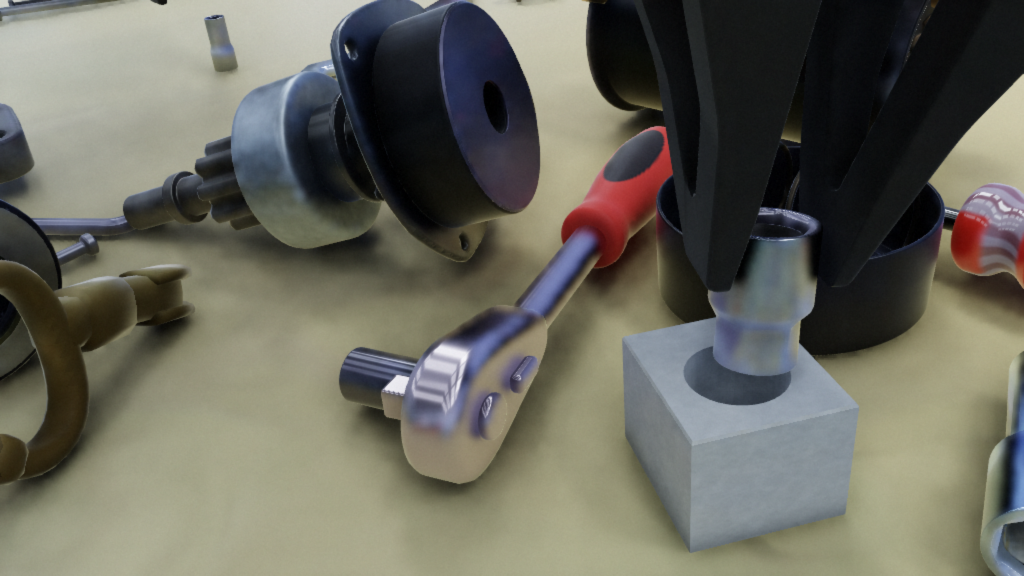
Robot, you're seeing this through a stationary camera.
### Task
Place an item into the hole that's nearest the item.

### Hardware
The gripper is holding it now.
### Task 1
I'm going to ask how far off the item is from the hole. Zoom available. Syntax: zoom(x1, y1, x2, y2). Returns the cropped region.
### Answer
zoom(610, 170, 890, 450)
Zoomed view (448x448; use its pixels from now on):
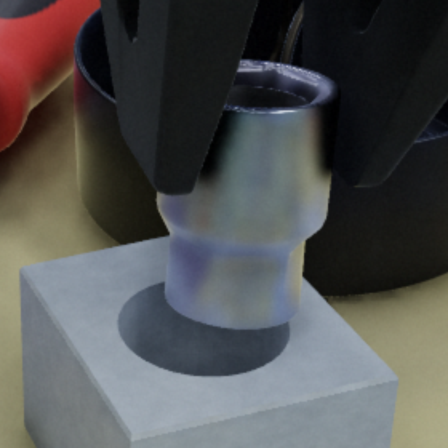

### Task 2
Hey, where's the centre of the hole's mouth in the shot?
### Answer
(202, 325)

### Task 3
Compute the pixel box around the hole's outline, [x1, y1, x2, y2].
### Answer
[117, 278, 289, 376]

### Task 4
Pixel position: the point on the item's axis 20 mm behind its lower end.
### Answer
(248, 127)

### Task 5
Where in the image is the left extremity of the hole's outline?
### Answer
(117, 319)

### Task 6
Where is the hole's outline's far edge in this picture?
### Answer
(205, 278)

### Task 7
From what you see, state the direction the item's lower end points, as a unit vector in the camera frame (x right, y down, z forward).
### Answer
[0.01, 0.93, 0.37]

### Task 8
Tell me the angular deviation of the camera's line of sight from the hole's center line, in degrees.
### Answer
54.4°

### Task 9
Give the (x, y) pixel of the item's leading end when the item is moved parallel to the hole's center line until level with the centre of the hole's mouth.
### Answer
(230, 310)

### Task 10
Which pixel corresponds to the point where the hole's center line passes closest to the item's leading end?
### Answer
(203, 314)

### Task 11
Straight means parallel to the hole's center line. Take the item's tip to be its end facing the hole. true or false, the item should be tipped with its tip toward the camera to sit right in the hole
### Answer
false

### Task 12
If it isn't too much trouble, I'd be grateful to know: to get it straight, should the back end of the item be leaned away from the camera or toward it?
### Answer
Toward

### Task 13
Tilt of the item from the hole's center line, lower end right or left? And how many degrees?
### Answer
Left, 2.1°

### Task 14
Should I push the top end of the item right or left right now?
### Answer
Left

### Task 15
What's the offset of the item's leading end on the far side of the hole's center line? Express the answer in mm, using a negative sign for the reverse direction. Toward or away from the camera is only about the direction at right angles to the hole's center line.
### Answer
3.1

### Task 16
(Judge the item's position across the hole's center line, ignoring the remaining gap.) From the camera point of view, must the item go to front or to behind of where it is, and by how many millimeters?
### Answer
To front, 3.1 mm
